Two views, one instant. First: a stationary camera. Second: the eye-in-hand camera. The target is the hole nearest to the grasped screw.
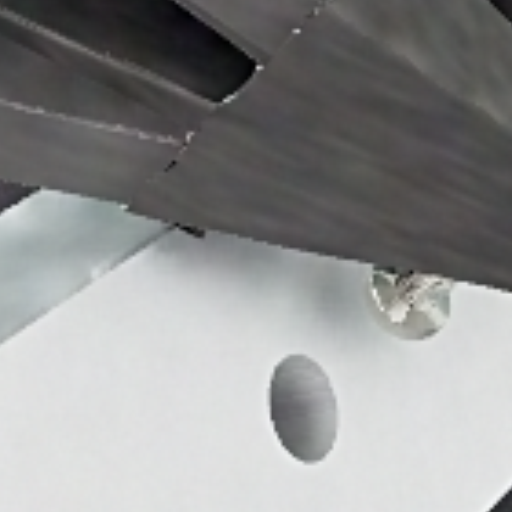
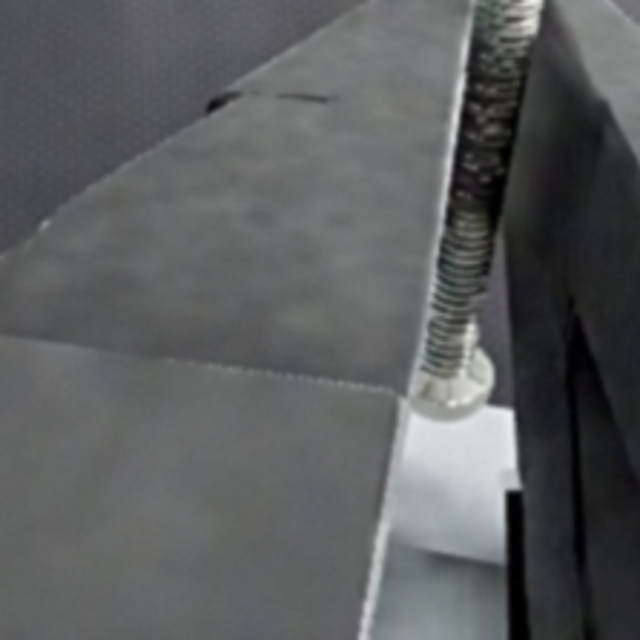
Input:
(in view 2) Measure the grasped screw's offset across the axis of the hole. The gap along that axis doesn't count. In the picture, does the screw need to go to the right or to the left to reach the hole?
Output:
It needs to go to the right.

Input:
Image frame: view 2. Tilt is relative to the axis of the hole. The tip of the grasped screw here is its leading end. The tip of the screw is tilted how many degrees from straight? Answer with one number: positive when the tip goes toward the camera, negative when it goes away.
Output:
-26°

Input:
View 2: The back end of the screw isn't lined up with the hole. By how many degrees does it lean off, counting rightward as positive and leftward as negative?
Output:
+4°

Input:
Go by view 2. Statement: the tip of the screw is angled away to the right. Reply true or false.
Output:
false

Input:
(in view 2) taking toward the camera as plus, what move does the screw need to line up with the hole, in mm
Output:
-2.5 mm
